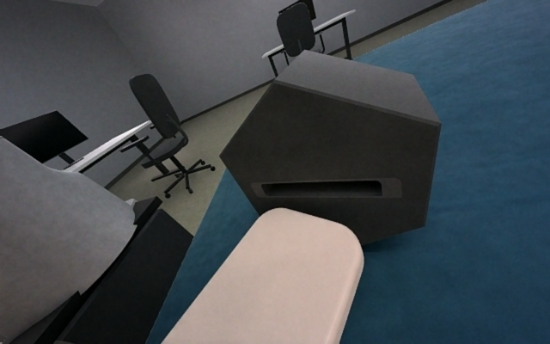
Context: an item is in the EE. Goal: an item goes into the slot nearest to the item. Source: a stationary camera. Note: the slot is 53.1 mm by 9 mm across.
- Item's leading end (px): (311, 217)
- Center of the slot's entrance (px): (313, 189)
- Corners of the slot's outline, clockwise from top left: (259, 184), (381, 179), (382, 196), (266, 196)
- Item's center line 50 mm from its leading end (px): (239, 340)
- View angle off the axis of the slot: 49°
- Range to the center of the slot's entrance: 8.3 cm
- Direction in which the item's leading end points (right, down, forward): [0.55, -0.64, 0.53]
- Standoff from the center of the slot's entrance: 0.71 cm
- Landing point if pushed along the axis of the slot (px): (314, 205)
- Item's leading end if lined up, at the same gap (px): (309, 201)
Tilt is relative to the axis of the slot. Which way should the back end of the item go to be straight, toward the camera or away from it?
Toward the camera, by 5°.
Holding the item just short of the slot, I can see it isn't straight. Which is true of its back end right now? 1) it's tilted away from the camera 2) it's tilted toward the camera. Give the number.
1
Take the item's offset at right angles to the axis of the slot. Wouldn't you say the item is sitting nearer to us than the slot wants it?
No
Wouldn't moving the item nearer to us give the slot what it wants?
Yes
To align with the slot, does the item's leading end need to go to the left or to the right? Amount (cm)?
Left, 0.21 cm
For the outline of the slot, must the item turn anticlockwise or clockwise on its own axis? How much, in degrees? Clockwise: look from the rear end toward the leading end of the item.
Clockwise, 2°
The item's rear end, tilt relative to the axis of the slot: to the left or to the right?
Left
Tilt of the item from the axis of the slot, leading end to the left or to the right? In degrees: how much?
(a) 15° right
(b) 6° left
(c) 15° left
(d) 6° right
a
